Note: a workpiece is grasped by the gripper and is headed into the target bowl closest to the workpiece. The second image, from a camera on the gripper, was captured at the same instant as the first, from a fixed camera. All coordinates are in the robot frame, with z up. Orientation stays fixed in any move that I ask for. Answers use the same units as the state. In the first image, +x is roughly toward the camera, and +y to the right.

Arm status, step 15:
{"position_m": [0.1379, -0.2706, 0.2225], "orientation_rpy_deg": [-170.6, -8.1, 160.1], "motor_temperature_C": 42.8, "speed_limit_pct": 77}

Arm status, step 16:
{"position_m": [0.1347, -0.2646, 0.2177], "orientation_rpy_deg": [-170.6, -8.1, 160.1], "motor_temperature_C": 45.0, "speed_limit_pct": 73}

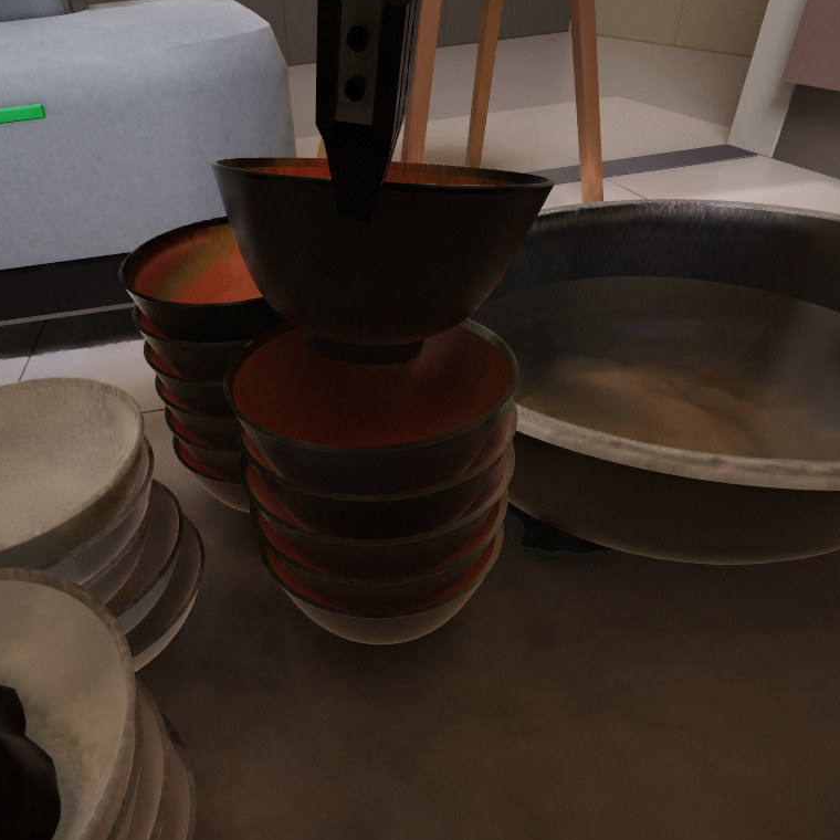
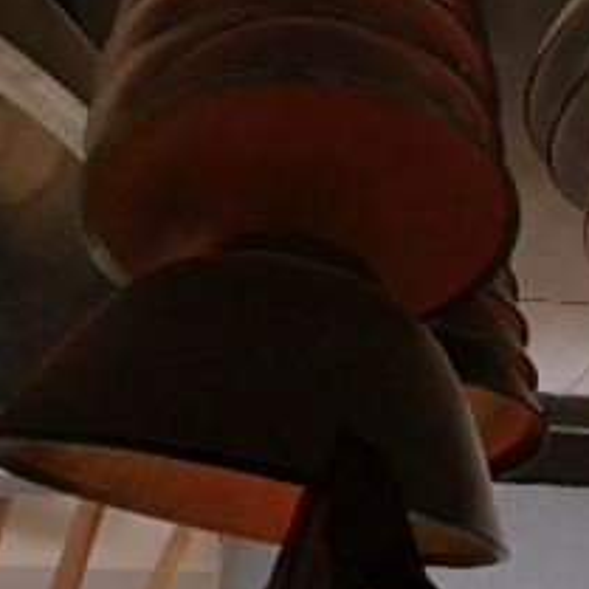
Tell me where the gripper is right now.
[0.1347, -0.2646, 0.2177]
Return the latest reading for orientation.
[-170.6, -8.1, 160.1]
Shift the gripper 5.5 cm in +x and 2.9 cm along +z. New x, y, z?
[0.1897, -0.2646, 0.2467]
